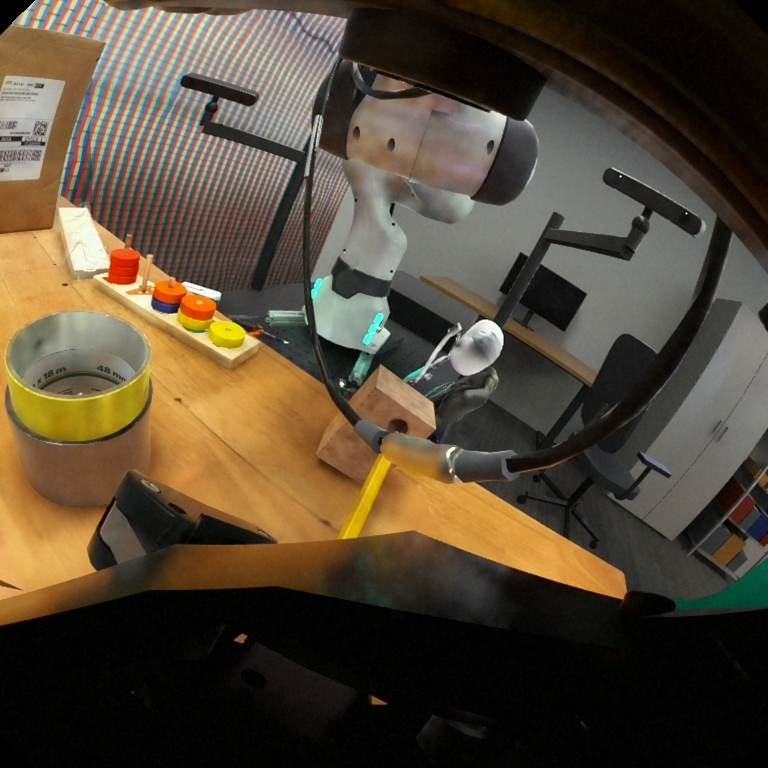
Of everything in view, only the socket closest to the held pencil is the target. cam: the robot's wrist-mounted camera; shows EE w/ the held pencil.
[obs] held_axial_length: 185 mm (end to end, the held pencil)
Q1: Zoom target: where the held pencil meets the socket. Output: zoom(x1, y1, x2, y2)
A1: zoom(360, 380, 460, 480)
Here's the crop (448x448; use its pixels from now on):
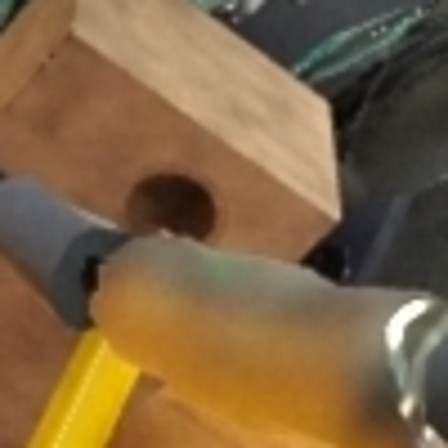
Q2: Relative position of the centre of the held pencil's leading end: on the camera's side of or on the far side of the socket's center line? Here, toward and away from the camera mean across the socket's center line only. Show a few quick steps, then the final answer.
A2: Leading end at [163, 237], socket at [171, 211]
Gap along the axis ≈ 1.1 mm
Pushed straight in, it lands at [163, 233]
Its miss has a component of 21.9 px away from the camera
Scale that way ≈ 5.66 px/mm
Offset = 21.9 / 5.66 = 3.9 mm
Answer: Far side
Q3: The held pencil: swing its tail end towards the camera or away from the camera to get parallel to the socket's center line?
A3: Towards
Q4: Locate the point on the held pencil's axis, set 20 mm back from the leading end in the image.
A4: [119, 331]
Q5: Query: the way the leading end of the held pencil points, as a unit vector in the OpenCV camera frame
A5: [0.32, -0.55, 0.77]
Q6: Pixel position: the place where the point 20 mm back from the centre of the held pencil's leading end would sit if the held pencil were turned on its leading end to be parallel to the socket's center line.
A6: [157, 320]
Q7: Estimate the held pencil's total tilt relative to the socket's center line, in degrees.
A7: 17 degrees
